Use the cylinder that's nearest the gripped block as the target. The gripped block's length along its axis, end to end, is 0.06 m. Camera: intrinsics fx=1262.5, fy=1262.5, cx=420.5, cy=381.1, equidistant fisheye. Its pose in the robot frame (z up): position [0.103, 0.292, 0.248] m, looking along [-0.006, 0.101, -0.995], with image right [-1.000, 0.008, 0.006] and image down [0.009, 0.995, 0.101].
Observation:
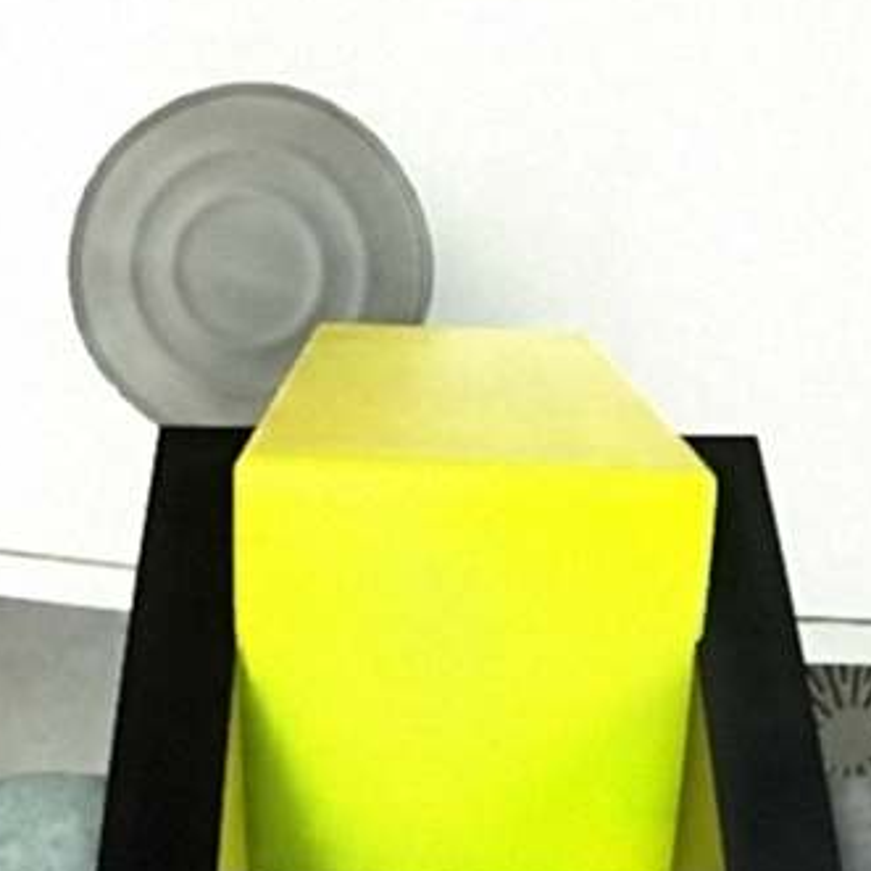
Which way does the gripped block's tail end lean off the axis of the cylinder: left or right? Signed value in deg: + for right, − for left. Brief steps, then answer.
Leading end at [448, 461]
50 mm back along its center line: [463, 634]
If it were straight, that would be at [468, 580]
The difference has a component of 5.4 px left
At about 14.47 px/mm, that's 5.4 / 14.47 = 0.4 mm
Its tail end leans asin(0.4 / 50) = 0° that way
So: 0

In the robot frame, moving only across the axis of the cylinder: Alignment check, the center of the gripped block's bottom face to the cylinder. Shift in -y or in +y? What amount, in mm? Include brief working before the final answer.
Move right ≈ -23.6 mm, along [-1.00, 0.01, 0.00]
Move down in the image ≈ -20.0 mm, along [0.01, 1.00, 0.00]
y: -23.6 × 0.01 + -20.0 × 1.0 = -20.2 mm
So: 20.2 mm -y

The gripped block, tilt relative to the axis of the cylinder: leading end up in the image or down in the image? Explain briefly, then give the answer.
Leading end at [448, 461]
50 mm back along its center line: [463, 634]
If it were straight, that would be at [468, 580]
The difference has a component of 54.4 px down in the image
At about 13.84 px/mm, that's 54.4 / 13.84 = 3.9 mm
Its tail end leans asin(3.9 / 50) = 4° that way, so its leading end points up in the image
So: up

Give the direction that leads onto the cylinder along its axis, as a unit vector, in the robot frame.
[0.00, 0.00, -1.00]

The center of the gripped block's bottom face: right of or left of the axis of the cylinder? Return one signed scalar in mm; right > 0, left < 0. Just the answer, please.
+23.6

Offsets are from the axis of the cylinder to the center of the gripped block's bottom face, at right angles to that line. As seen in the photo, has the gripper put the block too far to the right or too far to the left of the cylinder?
It has put it too far to the right.

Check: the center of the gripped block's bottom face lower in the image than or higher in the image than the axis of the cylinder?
lower

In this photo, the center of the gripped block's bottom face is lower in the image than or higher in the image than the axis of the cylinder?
lower

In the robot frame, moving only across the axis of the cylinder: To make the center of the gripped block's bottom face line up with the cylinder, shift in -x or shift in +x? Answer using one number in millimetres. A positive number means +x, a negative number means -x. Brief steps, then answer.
Move right ≈ -23.6 mm, along [-1.00, 0.01, 0.00]
Move down in the image ≈ -20.0 mm, along [0.01, 1.00, 0.00]
x: -23.6 × -1.0 + -20.0 × 0.01 = 23.4 mm
So: +23.4

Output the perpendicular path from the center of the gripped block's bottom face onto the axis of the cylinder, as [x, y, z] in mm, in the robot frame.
[23.4, -20.2, 0.0]
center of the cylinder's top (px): [242, 274]
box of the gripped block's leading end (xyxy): [312, 321, 590, 593]
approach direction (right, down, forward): [-0.01, -0.10, 0.99]
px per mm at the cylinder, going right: 8.5
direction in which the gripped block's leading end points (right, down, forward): [0.00, -0.18, 0.98]

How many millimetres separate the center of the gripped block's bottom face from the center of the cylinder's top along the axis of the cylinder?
Unclear from nearly end-on: probably 4 to 19 mm. A side view would help.
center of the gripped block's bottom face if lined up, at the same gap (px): [228, 276]
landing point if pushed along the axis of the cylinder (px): [445, 445]
